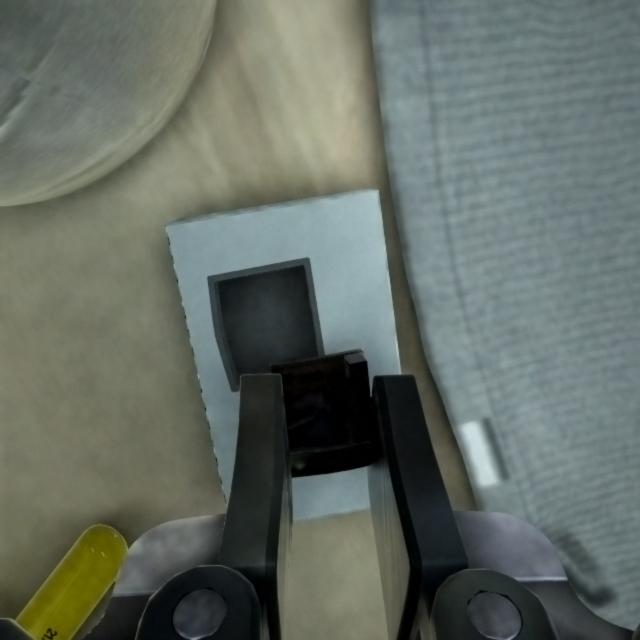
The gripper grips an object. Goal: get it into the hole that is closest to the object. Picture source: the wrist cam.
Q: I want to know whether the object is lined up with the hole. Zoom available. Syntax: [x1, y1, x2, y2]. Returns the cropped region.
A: [100, 130, 490, 520]
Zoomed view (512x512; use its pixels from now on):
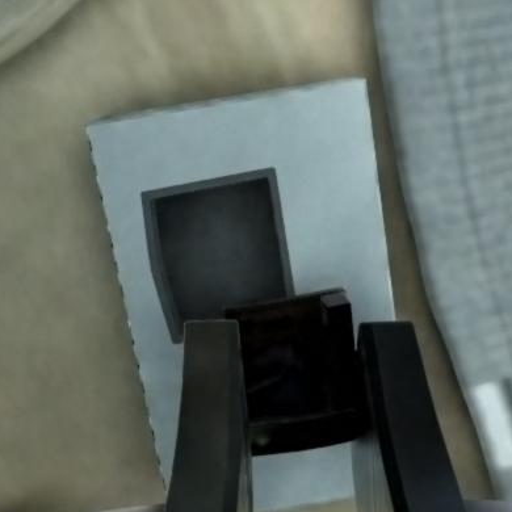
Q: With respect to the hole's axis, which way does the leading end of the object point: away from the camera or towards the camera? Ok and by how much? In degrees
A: 0°
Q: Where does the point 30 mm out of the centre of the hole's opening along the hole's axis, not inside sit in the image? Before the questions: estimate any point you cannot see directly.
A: (216, 323)
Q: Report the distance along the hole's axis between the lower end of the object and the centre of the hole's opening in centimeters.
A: Hard to tell when looking along the axis: about 0.70 to 1.90 cm. A side view would help.
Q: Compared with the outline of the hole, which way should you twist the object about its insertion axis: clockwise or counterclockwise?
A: Twist it counterclockwise.
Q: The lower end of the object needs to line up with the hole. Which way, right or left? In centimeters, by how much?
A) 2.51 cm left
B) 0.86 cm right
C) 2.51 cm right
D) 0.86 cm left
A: D
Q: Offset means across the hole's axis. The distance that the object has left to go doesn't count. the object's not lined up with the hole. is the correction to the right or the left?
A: to the left
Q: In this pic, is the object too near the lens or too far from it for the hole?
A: Too far
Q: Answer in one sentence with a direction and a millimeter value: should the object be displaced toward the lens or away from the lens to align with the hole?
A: It should be displaced 13.2 mm toward the lens.
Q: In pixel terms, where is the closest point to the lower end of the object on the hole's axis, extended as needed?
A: (218, 281)
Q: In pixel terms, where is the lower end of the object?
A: (289, 364)
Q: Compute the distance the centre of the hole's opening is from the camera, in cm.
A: 11.3 cm
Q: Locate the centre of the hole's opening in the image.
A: (219, 258)
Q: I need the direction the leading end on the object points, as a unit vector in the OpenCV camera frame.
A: [-0.10, -0.23, 0.97]
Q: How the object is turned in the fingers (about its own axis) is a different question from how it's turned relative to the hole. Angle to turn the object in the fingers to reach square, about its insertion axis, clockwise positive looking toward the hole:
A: +6°
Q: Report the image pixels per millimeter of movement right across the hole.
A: 6.6
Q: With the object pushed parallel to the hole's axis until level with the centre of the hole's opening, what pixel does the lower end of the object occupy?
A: (283, 333)
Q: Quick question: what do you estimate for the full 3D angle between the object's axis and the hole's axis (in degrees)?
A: 1°
